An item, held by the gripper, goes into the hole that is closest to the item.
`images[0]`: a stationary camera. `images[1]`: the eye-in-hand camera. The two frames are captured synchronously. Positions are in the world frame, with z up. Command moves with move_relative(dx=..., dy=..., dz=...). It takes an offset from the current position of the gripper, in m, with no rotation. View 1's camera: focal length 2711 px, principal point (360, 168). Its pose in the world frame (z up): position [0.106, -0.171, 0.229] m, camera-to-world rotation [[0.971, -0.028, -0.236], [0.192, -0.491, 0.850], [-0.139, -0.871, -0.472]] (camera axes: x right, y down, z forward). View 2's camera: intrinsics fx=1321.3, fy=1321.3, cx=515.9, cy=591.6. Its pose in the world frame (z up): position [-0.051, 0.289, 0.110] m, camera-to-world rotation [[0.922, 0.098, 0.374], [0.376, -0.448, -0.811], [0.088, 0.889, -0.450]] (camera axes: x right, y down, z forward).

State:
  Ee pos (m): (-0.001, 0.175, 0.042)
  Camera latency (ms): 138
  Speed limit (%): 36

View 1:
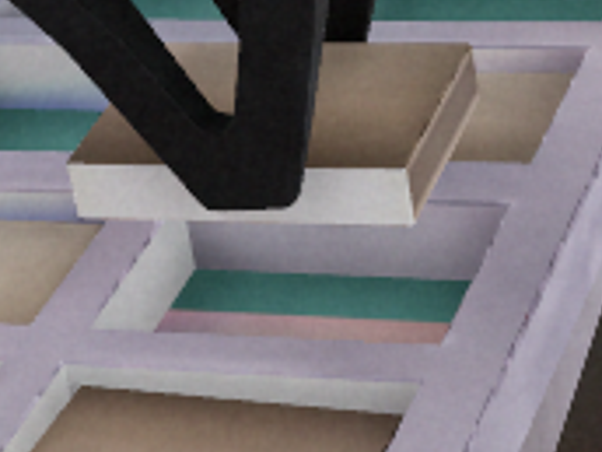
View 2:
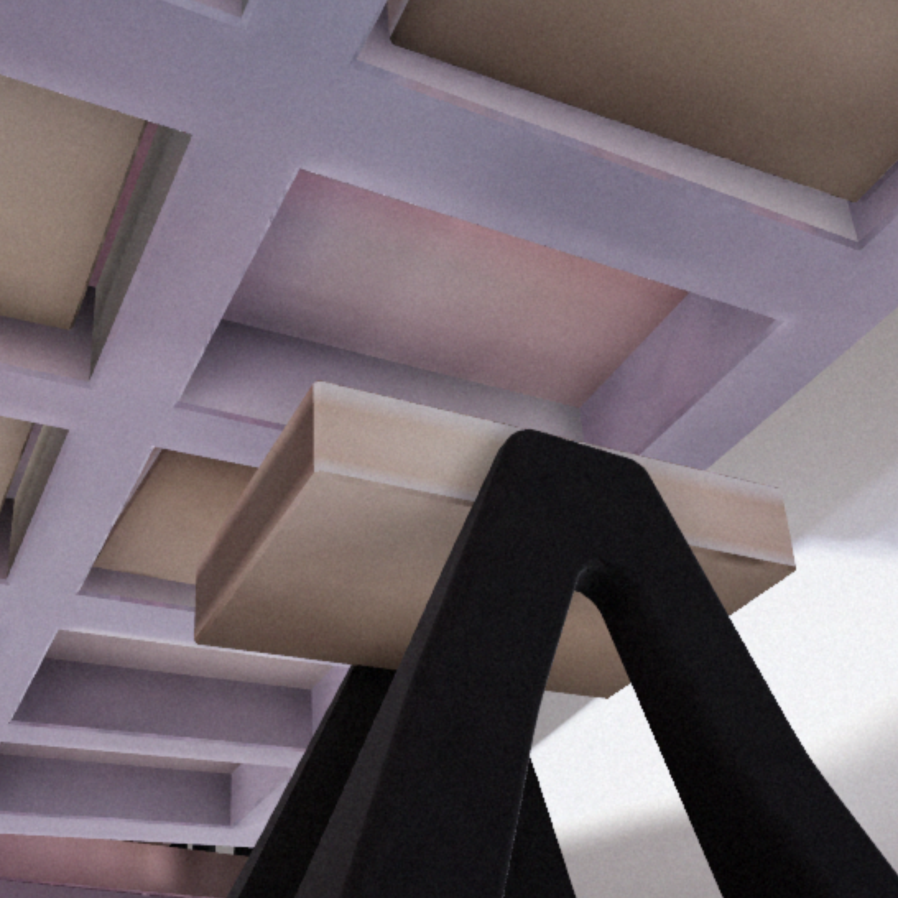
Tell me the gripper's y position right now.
0.175
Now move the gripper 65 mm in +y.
move_relative(dx=0.000, dy=0.065, dz=0.000)
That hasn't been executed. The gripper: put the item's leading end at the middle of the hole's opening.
move_relative(dx=-0.001, dy=0.002, dz=-0.020)
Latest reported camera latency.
138 ms
